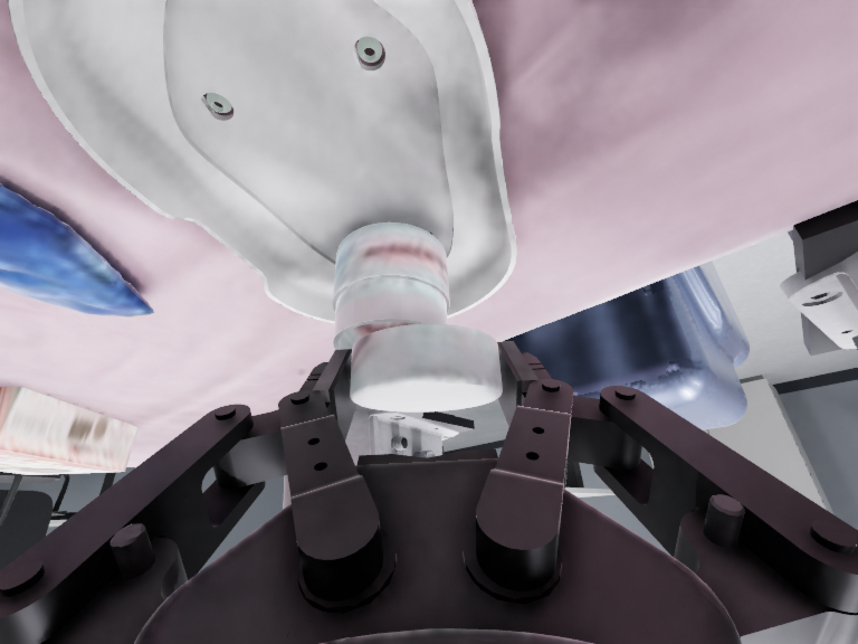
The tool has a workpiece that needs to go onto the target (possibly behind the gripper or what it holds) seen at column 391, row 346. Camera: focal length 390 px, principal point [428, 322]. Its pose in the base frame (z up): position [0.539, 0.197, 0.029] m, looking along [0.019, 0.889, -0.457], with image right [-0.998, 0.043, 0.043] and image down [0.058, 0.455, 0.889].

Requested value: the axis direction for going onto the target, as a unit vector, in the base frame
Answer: [0.00, 0.00, -1.00]

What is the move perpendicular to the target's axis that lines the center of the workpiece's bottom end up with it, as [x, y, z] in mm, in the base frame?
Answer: [13.2, 2.3, 0.0]

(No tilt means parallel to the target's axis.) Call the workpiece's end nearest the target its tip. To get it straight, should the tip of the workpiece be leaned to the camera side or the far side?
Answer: Lean it 5° to the far side.

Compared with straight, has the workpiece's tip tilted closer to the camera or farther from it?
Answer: Closer to the camera.

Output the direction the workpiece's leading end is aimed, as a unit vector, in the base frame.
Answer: [-0.01, -0.08, -1.00]

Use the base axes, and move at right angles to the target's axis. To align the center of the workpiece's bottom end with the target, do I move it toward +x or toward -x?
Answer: +x
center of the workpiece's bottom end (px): [425, 350]
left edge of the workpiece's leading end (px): [352, 351]
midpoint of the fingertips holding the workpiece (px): [426, 371]
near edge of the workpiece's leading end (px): [428, 323]
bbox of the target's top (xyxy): [334, 319, 448, 366]
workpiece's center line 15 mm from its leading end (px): [426, 388]
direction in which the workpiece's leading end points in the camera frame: [-0.03, -0.92, 0.38]
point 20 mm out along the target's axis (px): [391, 395]
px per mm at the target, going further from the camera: 1.0
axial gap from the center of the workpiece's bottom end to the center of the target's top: 3.6 mm
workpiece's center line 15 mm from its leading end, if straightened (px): [426, 388]
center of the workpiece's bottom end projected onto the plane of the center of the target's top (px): [424, 342]
